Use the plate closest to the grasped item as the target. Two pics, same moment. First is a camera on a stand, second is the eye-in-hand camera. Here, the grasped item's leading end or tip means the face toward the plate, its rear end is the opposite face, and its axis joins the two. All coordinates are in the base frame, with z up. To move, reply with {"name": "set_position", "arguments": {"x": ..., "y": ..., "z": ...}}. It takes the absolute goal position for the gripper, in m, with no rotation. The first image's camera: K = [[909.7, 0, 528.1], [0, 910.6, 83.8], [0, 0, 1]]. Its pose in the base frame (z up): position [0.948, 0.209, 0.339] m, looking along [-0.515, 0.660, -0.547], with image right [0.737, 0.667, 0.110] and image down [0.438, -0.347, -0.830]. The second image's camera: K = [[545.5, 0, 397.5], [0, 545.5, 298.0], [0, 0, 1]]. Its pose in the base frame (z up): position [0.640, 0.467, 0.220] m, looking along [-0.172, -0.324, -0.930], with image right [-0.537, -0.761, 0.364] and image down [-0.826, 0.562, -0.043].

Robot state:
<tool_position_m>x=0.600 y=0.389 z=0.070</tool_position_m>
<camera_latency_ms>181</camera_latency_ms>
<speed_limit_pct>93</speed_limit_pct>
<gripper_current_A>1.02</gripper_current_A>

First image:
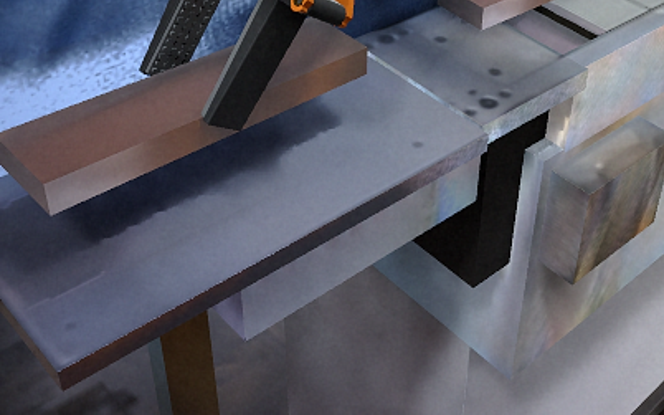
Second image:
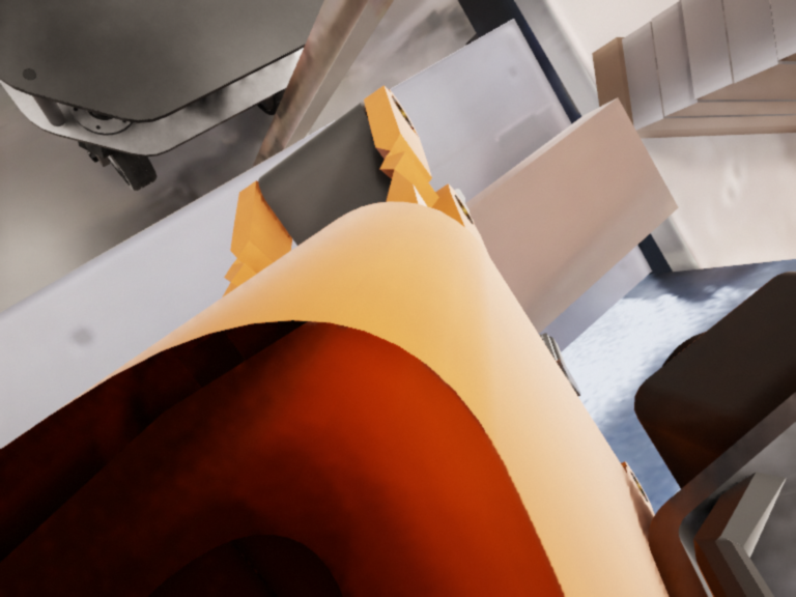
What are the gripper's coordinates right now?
x=0.600 y=0.389 z=0.070
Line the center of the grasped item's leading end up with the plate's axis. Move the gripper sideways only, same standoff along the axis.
{"name": "set_position", "arguments": {"x": 0.608, "y": 0.400, "z": 0.070}}
